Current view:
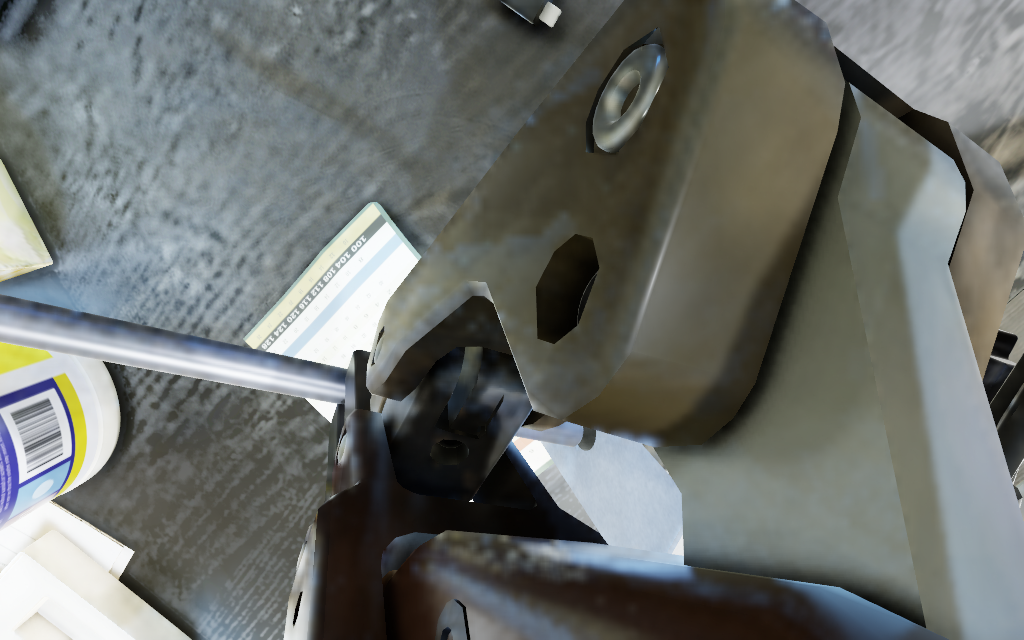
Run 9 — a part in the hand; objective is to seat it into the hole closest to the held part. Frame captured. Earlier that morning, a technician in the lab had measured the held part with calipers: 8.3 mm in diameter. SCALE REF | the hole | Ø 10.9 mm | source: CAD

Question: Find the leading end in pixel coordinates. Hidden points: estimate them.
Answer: (575, 432)
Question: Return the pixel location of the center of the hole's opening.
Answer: (584, 431)
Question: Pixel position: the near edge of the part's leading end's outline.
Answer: (584, 432)
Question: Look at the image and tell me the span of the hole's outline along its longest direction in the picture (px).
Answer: 38 px
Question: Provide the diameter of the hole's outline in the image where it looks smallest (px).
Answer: 22 px
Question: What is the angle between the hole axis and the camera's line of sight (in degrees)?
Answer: 54°
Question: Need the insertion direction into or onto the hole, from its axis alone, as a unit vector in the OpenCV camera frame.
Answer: [0.88, 0.05, 0.47]
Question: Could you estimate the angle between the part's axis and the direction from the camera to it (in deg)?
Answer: 55°
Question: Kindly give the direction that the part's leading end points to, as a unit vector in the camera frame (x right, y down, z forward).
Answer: [0.87, 0.26, 0.42]
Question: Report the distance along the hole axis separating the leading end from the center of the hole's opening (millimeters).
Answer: 3.1 mm
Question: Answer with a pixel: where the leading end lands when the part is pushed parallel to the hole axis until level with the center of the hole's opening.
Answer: (584, 432)
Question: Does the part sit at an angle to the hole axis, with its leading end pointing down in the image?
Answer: Yes
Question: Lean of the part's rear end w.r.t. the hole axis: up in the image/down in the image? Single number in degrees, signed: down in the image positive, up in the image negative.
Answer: -12
